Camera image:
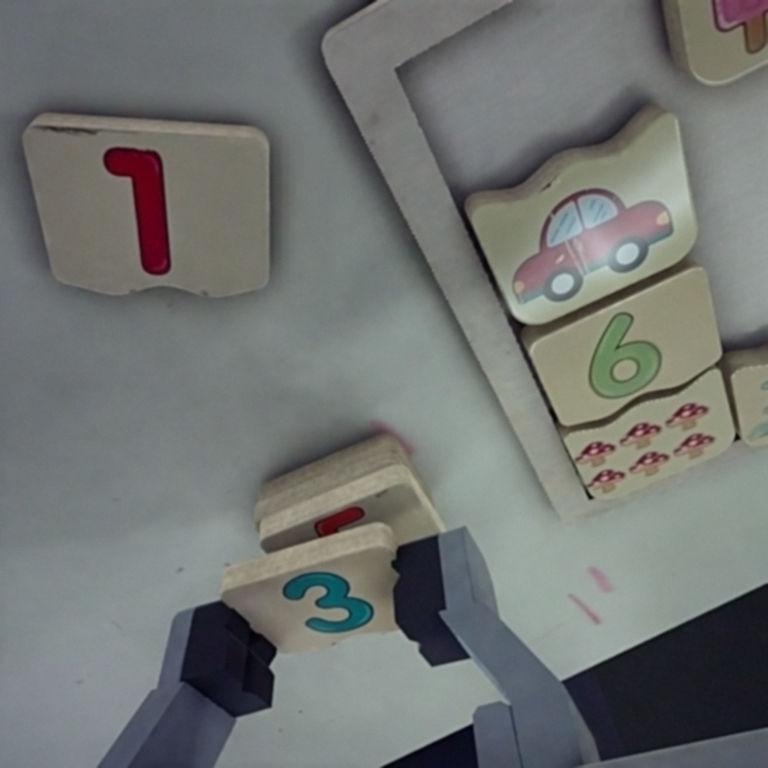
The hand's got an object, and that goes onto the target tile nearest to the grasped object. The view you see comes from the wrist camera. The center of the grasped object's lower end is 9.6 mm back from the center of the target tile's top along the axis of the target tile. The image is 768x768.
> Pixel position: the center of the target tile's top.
(358, 548)
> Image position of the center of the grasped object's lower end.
(331, 582)
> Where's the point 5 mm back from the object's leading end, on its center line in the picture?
(330, 603)
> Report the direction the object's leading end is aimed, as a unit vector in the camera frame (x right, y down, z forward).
[-0.04, -0.64, 0.77]
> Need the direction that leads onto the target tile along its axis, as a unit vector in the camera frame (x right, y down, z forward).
[-0.12, -0.62, 0.78]
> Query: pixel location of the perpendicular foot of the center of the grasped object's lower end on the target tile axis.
(363, 586)
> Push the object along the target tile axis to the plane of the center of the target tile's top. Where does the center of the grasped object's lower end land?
(328, 544)
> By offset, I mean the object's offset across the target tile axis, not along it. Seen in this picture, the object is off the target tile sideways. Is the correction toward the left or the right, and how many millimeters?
Toward the right, 6 mm
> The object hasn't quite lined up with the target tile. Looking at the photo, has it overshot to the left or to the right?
It has overshot to the left.
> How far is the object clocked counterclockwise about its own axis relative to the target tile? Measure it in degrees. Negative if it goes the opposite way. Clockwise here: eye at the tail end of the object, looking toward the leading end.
-2
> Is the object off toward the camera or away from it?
toward
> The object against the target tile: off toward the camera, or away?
toward the camera
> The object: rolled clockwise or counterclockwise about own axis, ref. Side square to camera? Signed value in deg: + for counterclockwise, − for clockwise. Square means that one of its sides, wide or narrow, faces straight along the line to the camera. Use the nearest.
+26
